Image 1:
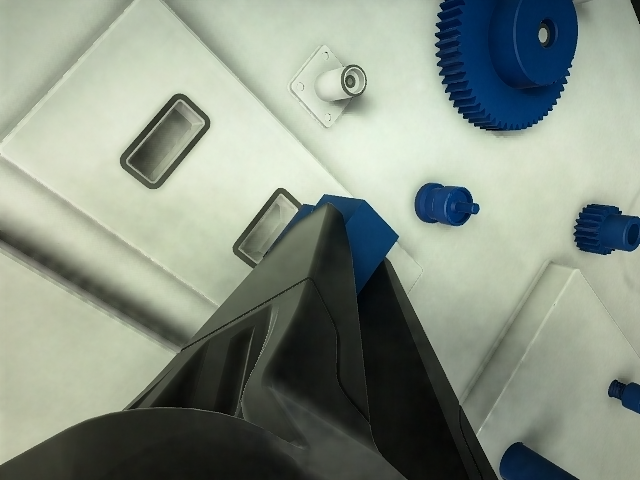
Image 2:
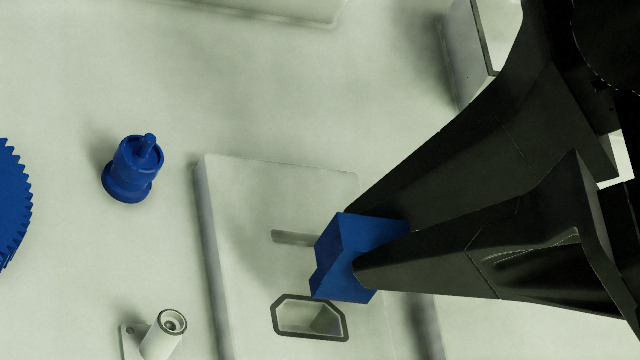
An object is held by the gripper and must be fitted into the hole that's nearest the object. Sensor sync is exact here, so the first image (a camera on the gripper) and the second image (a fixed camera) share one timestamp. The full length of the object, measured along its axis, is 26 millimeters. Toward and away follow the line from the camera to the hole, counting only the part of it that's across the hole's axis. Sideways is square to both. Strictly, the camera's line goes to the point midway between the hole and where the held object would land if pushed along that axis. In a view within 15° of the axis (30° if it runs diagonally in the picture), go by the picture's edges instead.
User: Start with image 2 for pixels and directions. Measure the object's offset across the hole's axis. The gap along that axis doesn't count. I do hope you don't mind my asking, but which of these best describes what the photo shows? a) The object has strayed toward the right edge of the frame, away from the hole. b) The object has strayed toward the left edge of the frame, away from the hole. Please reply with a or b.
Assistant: a
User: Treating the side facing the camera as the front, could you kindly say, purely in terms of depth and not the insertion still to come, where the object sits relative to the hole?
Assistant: In front of it
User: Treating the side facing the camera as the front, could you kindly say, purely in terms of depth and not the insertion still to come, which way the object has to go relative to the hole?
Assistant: Toward the back
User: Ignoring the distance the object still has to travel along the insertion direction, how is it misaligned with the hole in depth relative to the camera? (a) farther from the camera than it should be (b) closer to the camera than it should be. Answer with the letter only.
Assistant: b
